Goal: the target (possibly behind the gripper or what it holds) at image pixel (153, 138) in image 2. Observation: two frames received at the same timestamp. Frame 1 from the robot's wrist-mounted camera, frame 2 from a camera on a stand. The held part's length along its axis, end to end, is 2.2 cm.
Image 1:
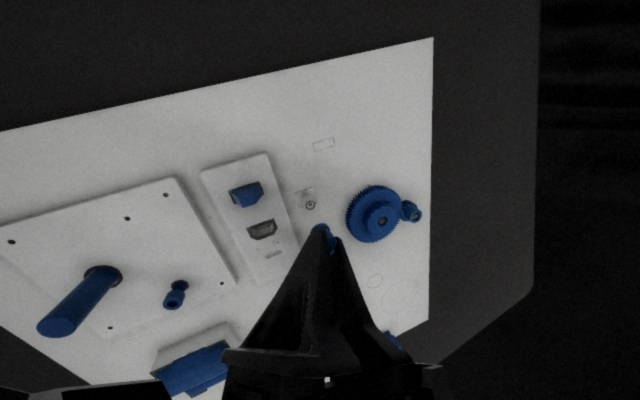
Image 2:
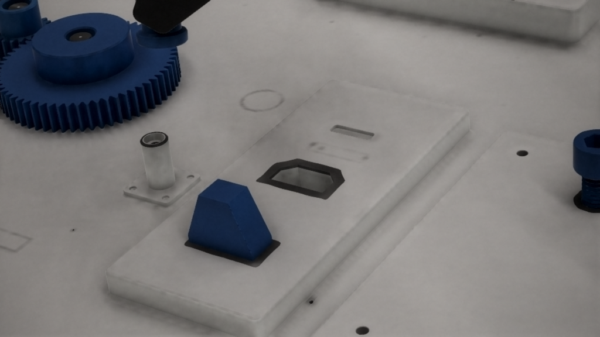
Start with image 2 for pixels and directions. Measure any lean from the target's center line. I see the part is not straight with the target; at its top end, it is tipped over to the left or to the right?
It is tipped to the right.

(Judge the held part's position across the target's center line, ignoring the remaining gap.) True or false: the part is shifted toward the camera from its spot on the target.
False

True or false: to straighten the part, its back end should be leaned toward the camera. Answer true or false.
true

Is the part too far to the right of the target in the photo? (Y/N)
Y

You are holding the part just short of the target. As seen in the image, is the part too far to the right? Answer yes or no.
Yes

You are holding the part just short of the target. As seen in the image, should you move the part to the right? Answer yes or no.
No
